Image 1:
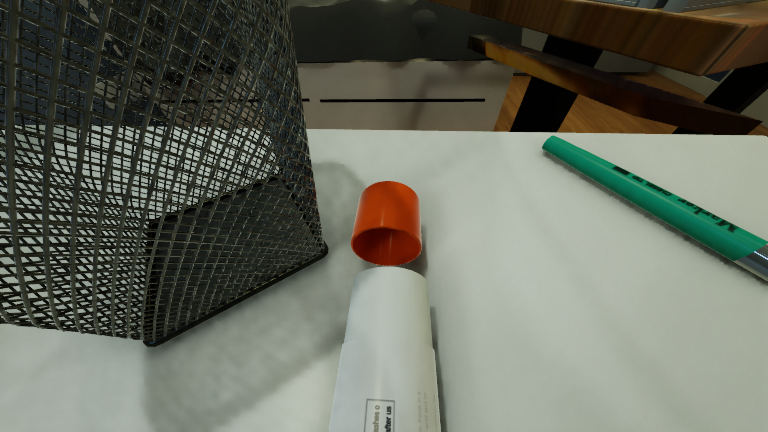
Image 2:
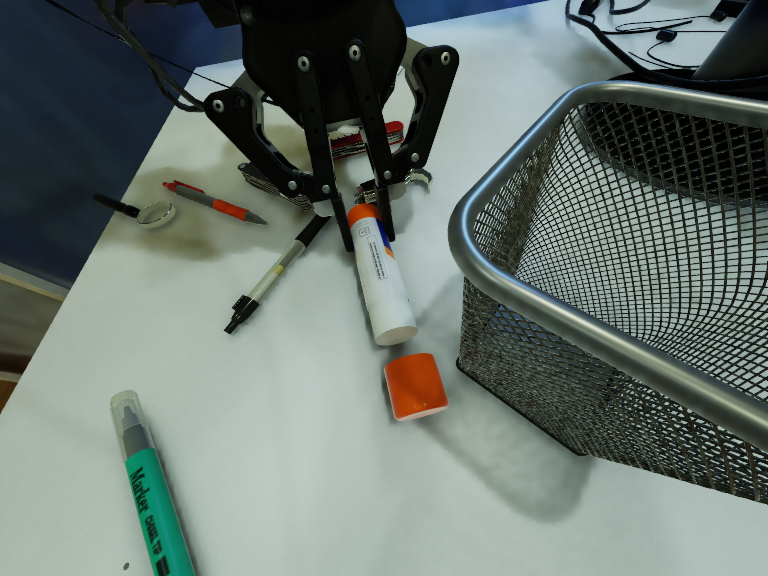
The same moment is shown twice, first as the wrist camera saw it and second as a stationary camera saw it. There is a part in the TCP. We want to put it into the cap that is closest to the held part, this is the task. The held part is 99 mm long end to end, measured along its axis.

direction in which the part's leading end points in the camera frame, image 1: [0.06, -0.74, 0.67]
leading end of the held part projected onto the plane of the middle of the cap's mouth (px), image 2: (404, 363)
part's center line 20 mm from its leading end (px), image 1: (387, 353)
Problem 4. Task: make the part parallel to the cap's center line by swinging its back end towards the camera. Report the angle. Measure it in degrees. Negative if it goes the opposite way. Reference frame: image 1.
-1
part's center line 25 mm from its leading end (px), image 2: (386, 298)
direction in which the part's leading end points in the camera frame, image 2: [0.23, 0.82, -0.52]
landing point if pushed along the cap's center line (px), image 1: (392, 246)
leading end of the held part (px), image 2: (396, 336)
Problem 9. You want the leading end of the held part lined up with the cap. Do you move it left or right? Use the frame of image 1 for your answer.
left
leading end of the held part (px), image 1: (390, 285)
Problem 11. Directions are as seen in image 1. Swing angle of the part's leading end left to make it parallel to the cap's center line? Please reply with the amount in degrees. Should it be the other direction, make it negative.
-1
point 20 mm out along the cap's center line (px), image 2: (399, 329)
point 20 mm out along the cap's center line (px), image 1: (381, 300)
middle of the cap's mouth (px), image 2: (408, 363)
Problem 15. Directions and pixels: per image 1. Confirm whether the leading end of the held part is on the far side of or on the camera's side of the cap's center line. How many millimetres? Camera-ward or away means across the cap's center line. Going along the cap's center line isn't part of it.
1.7 mm to the camera's side
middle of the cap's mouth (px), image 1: (385, 248)
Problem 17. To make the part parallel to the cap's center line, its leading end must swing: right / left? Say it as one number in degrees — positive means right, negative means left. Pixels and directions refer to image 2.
-1
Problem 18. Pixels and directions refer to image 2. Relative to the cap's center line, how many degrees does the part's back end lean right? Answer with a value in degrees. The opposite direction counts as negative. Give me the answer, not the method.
-1
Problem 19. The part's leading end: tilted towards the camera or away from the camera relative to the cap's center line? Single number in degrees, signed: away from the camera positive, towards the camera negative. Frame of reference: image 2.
1
